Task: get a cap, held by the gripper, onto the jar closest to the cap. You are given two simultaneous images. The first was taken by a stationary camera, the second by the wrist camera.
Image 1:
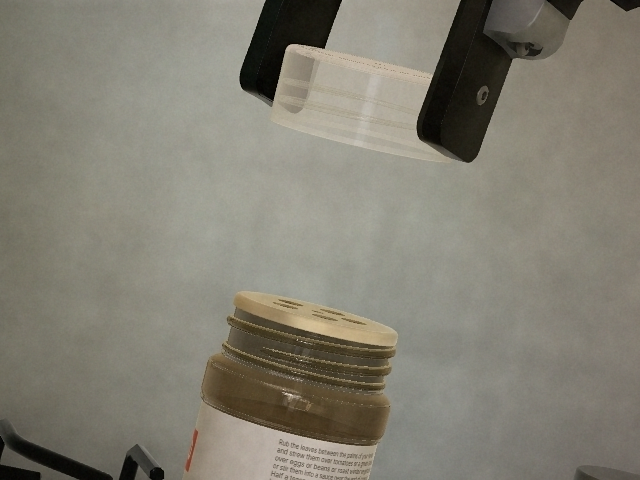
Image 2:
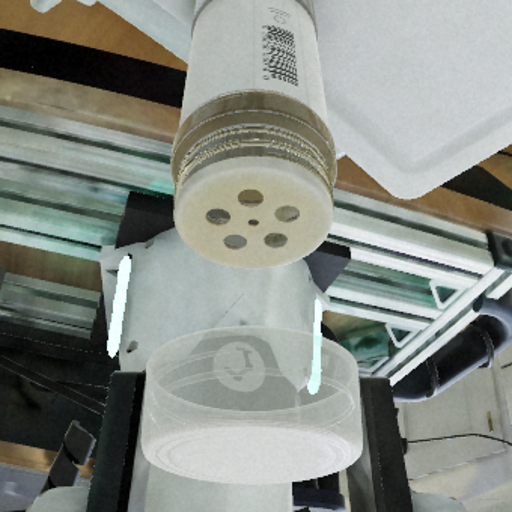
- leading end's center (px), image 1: (360, 140)
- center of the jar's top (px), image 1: (317, 311)
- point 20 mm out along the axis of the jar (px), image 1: (339, 228)
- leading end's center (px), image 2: (251, 375)
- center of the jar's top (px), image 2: (253, 223)
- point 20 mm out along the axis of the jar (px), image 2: (253, 290)
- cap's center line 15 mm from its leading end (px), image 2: (251, 444)
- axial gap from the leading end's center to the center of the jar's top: 41.3 mm
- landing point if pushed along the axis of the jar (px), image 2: (252, 223)
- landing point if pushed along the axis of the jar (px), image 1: (316, 311)

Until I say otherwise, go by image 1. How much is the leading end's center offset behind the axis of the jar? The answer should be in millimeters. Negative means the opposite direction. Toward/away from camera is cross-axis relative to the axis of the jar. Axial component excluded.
0.1

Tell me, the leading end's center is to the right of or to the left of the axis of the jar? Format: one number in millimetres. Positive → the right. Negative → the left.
-0.2

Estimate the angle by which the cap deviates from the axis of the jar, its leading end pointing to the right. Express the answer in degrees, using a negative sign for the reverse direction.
1

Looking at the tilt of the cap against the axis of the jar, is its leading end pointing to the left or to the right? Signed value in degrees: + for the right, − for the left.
1

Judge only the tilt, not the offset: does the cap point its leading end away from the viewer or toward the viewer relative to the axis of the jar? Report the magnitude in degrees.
away, 2°

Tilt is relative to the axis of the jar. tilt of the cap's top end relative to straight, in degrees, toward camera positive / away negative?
+2°
